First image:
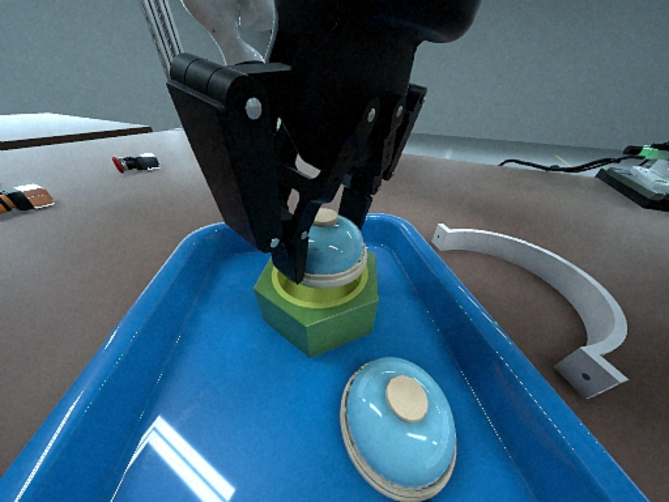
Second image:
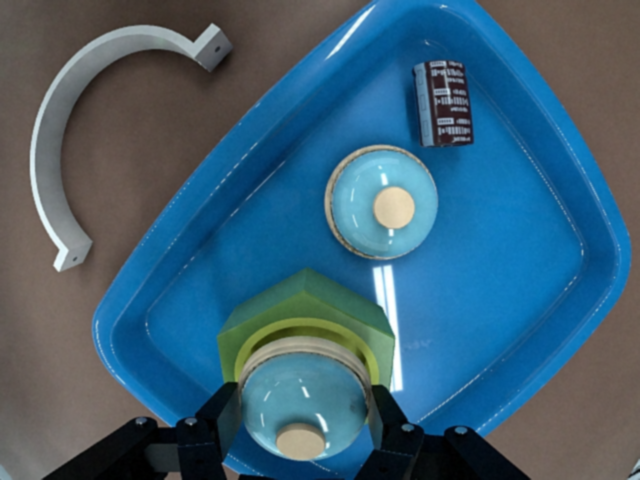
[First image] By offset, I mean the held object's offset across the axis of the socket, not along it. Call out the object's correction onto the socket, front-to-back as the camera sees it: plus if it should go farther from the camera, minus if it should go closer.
+3.1 mm
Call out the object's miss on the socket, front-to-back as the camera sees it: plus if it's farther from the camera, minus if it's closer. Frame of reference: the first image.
-3.1 mm
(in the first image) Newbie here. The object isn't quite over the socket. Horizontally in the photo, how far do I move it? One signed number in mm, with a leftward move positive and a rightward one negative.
+3.3 mm
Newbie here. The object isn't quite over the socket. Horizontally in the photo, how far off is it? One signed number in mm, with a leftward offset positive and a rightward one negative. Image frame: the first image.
-3.3 mm
